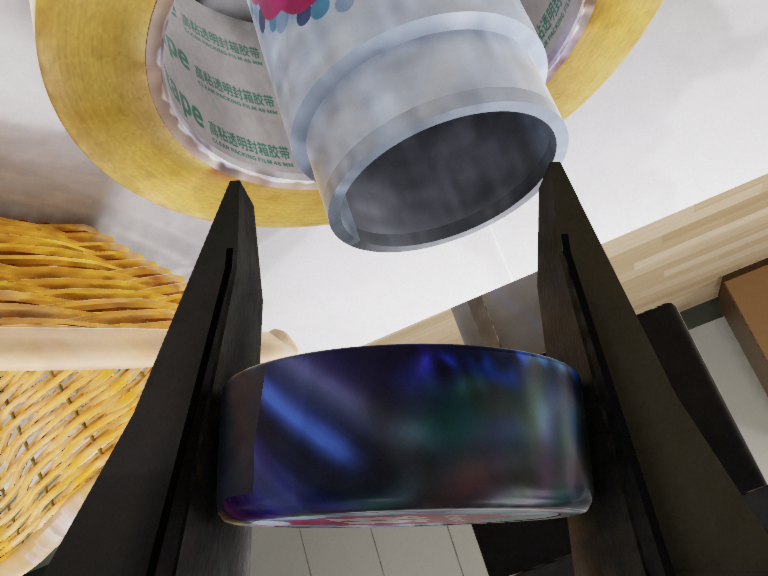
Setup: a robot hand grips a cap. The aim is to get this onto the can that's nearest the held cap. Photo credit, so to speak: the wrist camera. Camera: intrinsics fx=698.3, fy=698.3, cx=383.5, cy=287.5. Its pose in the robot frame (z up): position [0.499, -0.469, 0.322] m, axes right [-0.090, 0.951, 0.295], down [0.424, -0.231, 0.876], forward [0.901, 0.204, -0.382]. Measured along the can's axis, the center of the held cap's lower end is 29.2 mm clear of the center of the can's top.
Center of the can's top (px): (449, 187)
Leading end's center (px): (400, 391)
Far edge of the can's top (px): (459, 238)
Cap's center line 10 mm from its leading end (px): (403, 464)
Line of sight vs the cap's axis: 78°
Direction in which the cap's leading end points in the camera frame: [-0.03, -0.93, 0.36]
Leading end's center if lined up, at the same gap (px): (516, 355)
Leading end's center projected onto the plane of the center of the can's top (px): (344, 218)
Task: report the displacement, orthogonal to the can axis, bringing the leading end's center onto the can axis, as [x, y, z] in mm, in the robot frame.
[-2.6, 17.2, 0.0]
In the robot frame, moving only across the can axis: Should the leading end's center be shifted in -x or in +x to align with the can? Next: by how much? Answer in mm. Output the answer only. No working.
3 mm -x
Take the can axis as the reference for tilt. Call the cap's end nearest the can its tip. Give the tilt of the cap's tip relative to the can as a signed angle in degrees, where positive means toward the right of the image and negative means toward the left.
+16°
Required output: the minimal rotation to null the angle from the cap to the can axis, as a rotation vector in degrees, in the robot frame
[-15, -4, 0]
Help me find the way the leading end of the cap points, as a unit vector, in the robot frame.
[-0.07, 0.26, -0.96]
